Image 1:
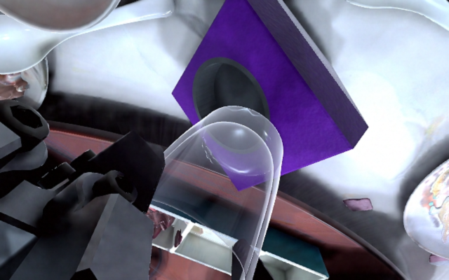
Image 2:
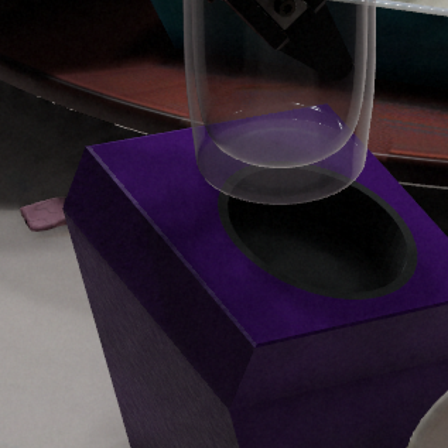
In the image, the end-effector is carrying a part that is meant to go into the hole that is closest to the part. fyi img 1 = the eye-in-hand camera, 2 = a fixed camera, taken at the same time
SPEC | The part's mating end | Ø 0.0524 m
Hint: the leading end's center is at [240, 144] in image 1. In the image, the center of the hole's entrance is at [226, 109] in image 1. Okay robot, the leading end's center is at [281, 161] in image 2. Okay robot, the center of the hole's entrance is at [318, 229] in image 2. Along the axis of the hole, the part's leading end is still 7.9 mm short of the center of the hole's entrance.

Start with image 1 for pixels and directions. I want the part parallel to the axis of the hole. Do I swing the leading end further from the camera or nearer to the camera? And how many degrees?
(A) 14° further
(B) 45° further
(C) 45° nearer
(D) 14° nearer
D

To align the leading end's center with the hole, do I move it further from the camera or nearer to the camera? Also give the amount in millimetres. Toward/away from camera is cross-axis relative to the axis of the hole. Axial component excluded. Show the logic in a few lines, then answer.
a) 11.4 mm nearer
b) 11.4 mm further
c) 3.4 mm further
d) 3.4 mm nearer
Image 1: leading end at [240, 144], hole at [226, 109]
Image 2: leading end at [281, 161], hole at [318, 229]
Let g be the gap along the axis, d the offset away from image 1's camera, and s the offset downward in image 1
s ≈ 21.6 mm
In image 1 it looks 2.1 mm out along the axis: 0.74 g + 0.67 d - 0.07 s = 2.1
In image 2 it looks -17.5 mm across the axis (right is positive): 0.71 d - 0.7 s = -17.5
Solving: g = 7.9 mm, d = -3.4 mm
So: c

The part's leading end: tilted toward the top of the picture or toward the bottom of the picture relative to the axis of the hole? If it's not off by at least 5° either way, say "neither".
Up

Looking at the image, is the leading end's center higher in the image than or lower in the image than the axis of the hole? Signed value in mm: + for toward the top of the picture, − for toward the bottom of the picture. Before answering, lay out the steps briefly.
Leading end at [240, 144], hole at [226, 109]
Gap along the axis ≈ 7.9 mm
Pushed straight in, it lands at [248, 138]
Its miss has a component of 36.1 px toward the bottom of the picture
Scale that way ≈ 1.67 px/mm
Offset = 36.1 / 1.67 = 21.6 mm
So: -21.6
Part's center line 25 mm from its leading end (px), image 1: [223, 171]
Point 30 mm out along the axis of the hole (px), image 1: [188, 129]
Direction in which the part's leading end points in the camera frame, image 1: [0.38, -0.53, 0.76]
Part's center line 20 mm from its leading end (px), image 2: [280, 102]
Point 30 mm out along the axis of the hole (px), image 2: [351, 149]
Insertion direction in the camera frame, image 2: [-0.33, 0.78, 0.54]
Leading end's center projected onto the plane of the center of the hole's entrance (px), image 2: [272, 182]

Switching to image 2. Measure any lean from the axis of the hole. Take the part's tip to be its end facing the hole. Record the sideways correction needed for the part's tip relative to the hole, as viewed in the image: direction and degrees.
Left, 19°

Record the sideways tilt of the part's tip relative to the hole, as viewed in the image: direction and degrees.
Right, 19°
